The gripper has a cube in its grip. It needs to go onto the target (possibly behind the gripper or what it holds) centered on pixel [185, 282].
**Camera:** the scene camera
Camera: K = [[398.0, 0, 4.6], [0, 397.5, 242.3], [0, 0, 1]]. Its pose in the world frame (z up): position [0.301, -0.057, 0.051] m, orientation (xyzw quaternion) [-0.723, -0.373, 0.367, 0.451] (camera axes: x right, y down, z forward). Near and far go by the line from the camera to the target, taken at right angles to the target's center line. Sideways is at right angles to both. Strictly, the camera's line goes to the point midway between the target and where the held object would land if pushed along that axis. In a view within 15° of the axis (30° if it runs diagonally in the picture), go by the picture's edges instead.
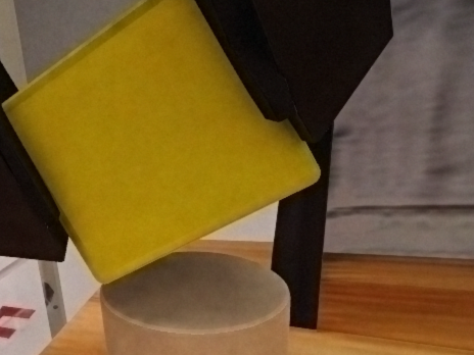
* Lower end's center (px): (183, 217)
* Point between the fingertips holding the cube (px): (163, 177)
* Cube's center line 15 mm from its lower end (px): (137, 136)
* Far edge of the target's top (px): (184, 249)
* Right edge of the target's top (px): (289, 282)
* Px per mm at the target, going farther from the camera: 2.7
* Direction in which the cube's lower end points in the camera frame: [0.53, 0.84, 0.09]
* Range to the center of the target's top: 7.4 cm
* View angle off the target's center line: 62.7°
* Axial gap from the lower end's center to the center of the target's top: 11.6 mm
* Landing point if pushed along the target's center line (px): (187, 281)
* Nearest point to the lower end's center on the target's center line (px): (182, 218)
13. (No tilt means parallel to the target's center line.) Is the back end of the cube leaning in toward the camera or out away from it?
away
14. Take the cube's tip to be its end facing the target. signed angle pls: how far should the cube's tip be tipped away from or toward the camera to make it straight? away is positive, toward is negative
+2.6°
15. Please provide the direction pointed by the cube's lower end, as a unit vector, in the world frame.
[0.33, 0.23, -0.91]
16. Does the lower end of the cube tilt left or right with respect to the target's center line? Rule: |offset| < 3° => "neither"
Right
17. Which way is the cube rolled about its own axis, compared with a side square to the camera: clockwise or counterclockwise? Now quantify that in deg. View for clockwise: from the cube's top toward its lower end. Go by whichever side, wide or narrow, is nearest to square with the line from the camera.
2.1° counterclockwise
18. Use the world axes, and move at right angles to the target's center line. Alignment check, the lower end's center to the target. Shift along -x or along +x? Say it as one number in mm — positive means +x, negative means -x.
0.2
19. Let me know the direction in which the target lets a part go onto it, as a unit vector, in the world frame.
[0.00, 0.00, -1.00]
